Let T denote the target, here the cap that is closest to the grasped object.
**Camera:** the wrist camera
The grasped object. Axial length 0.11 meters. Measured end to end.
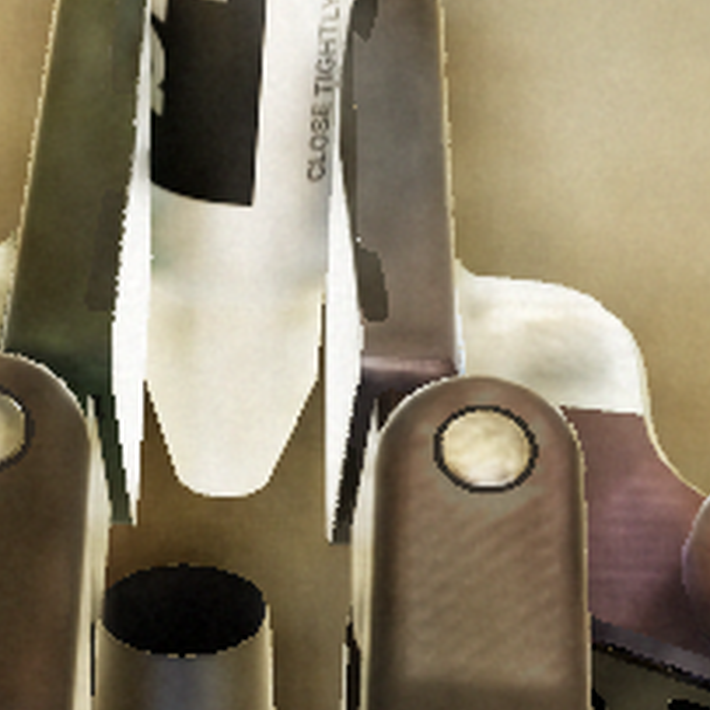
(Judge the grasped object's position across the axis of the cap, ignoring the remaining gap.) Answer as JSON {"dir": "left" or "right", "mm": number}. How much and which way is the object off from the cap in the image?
{"dir": "right", "mm": 3.1}
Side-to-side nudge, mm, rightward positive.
-3.1 mm
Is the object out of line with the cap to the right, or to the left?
right
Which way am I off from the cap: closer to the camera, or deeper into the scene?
Deeper into the scene.
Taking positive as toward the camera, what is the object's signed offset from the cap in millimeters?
-1.9 mm
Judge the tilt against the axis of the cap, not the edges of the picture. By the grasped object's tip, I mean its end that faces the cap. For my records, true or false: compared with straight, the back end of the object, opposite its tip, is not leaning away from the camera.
True
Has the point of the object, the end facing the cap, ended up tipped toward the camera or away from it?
Away from it
